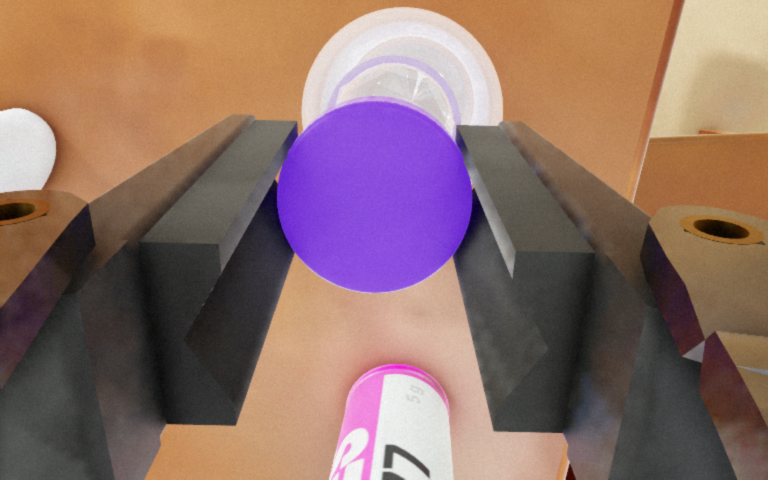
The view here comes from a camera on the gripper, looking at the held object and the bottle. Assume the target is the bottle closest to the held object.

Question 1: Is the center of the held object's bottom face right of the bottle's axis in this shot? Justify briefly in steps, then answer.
Leading end at (375, 189), bottle at (390, 129)
Gap along the axis ≈ 24.2 mm
Pushed straight on, it lands at (384, 170)
Its miss has a component of 6.0 px left
Scale that way ≈ 4.61 px/mm
Offset = 6.0 / 4.61 = 1.3 mm
=> No
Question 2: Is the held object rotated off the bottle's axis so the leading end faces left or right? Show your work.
Leading end at (375, 189)
10 mm back along its center line: (374, 200)
If it were straight, that would be at (370, 200)
The difference has a component of 3.8 px right
At about 6.12 px/mm, that's 3.8 / 6.12 = 0.6 mm
Its rear end leans asin(0.6 / 10) = 3° that way, so its leading end points left
=> Left
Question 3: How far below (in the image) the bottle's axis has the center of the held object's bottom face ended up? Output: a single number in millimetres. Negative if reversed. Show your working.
Leading end at (375, 189), bottle at (390, 129)
Gap along the axis ≈ 24.2 mm
Pushed straight on, it lands at (384, 170)
Its miss has a component of 41.5 px down in the image
Scale that way ≈ 4.65 px/mm
Offset = 41.5 / 4.65 = 8.9 mm
=> 8.9
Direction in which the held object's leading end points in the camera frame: [0.00, -0.26, 0.97]
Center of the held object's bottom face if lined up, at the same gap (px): (382, 139)
